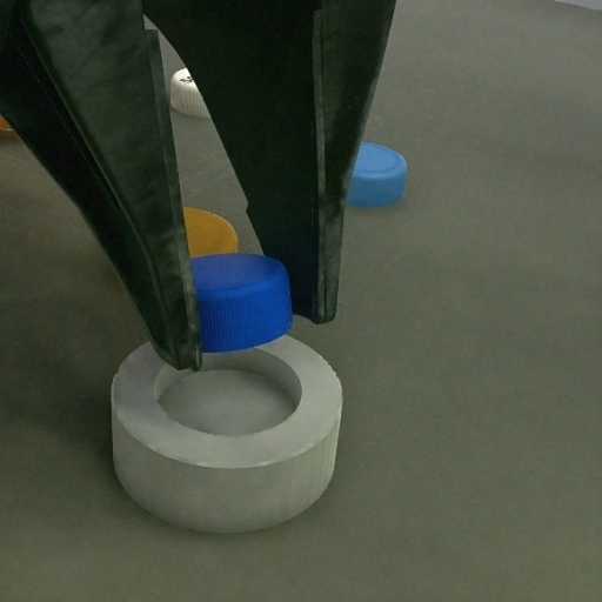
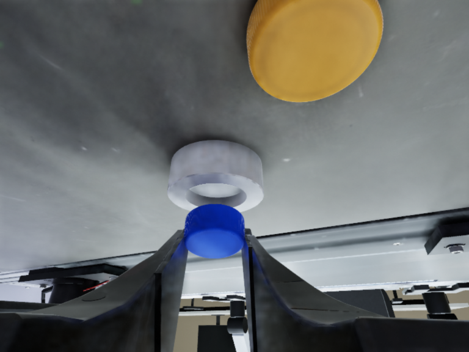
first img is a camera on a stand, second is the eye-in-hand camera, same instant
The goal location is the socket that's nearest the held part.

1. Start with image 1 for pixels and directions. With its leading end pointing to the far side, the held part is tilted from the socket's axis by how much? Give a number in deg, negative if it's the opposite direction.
-13.7
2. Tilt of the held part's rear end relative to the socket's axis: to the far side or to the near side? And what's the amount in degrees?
far side, 13.7 degrees
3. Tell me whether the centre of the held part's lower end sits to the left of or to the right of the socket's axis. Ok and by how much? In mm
left, 1.4 mm
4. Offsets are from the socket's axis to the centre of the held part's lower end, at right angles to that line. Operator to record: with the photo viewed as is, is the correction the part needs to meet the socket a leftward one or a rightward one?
Rightward
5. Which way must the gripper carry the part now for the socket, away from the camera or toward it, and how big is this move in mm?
Toward the camera, 2.1 mm.
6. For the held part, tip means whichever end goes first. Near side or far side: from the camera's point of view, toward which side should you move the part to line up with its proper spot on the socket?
Near side
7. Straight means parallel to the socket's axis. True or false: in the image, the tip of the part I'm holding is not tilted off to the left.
True
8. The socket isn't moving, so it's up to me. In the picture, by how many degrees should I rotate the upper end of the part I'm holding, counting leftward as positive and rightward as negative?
-7.8°
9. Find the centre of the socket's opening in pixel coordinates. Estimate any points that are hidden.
(228, 386)
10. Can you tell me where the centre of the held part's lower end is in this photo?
(225, 326)
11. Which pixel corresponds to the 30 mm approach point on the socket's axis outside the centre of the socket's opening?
(234, 278)
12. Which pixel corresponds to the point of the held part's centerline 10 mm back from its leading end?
(221, 285)
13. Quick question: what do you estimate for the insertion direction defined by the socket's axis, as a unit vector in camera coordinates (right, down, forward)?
[-0.08, 0.84, 0.54]
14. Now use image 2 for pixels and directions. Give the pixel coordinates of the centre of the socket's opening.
(216, 197)
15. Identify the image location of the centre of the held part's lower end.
(215, 222)
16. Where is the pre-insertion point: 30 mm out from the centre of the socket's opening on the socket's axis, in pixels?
(214, 250)
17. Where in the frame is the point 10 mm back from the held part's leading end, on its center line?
(214, 239)
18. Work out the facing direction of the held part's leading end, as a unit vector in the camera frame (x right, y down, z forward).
[-0.03, -0.70, 0.71]
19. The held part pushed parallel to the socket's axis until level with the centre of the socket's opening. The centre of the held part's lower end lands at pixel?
(215, 195)
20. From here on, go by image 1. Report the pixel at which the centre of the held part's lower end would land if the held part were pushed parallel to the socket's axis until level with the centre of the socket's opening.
(222, 381)
